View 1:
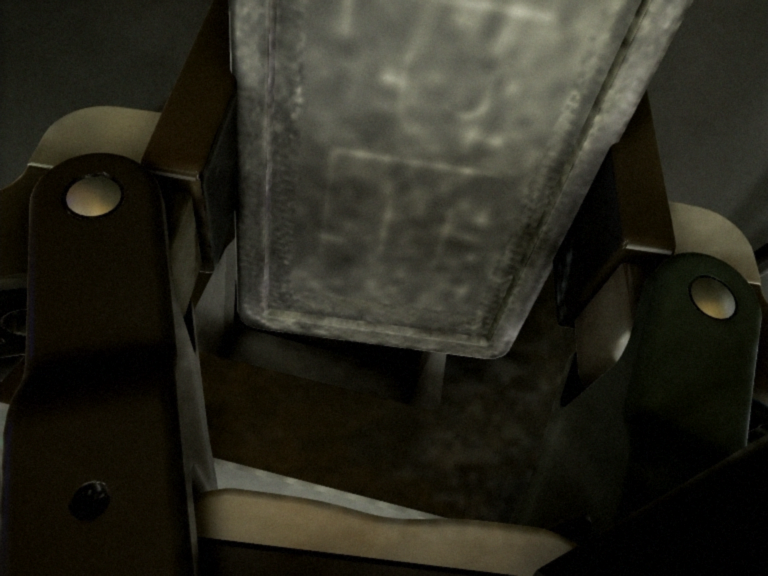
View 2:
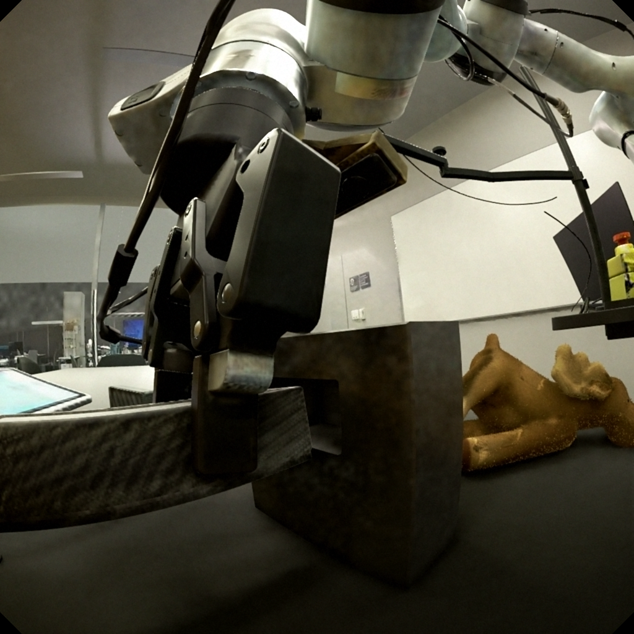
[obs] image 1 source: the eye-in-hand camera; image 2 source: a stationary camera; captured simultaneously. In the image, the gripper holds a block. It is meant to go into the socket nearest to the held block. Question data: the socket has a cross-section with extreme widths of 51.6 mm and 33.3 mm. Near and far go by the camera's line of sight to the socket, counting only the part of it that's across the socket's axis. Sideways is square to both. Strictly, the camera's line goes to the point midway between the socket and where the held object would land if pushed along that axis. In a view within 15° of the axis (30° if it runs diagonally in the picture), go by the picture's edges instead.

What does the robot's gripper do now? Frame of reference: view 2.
Tilt the block's tail end 3 degrees away from the camera, pivoting on its leading end. Twist it 6 degrees clockwise, as seen from its tail end. Shift the block 0.9 mm up in the image and 8.9 mm towards the camera. Then guide it straight in.
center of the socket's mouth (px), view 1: [328, 315]
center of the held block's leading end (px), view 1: [378, 286]
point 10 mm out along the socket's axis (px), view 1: [336, 284]
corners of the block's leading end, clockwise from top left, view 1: [273, 217], [490, 251], [499, 366], [241, 329]
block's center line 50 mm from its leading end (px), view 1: [431, 52]
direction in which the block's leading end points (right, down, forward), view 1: [-0.16, 0.66, 0.73]
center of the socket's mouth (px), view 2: [300, 412]
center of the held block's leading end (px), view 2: [275, 420]
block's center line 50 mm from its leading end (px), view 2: [175, 442]
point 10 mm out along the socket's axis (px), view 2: [283, 416]
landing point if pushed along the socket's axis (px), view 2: [290, 416]
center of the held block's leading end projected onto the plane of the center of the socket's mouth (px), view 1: [369, 314]
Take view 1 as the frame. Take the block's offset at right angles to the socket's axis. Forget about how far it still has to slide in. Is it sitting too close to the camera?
No
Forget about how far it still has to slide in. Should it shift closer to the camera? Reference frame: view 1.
Yes
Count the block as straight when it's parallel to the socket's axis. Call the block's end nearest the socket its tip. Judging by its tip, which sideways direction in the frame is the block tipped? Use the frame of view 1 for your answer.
Right
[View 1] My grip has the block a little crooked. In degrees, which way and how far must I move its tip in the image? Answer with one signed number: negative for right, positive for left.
3°
